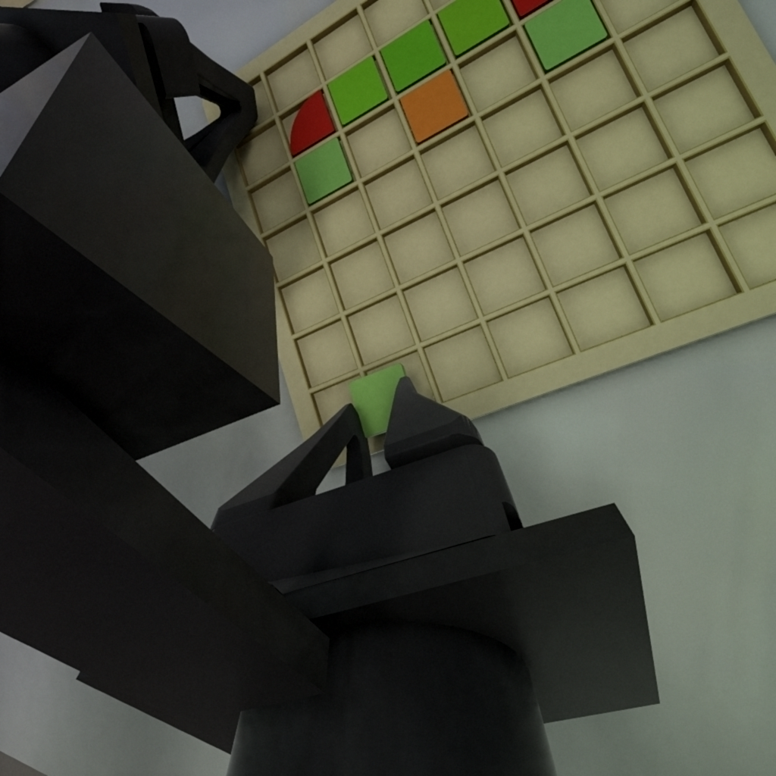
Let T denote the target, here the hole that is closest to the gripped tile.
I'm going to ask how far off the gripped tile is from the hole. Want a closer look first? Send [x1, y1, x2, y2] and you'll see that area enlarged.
[300, 300, 480, 480]
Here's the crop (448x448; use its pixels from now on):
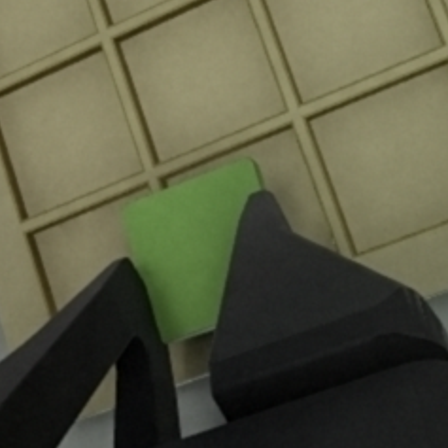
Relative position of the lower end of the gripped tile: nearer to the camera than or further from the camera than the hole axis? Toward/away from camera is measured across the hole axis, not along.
Further
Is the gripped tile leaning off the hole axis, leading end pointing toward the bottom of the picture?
Yes
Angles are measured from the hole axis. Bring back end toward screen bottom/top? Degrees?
Toward screen bottom, 5°
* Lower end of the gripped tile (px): [211, 252]
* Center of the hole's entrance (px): [246, 217]
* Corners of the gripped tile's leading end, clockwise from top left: [128, 209], [257, 159], [301, 299], [165, 346]
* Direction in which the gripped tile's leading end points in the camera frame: [0.33, 0.15, 0.93]
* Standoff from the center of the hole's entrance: 11 mm
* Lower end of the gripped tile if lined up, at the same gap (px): [228, 214]
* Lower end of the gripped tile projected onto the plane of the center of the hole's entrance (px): [230, 254]
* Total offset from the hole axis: 7 mm
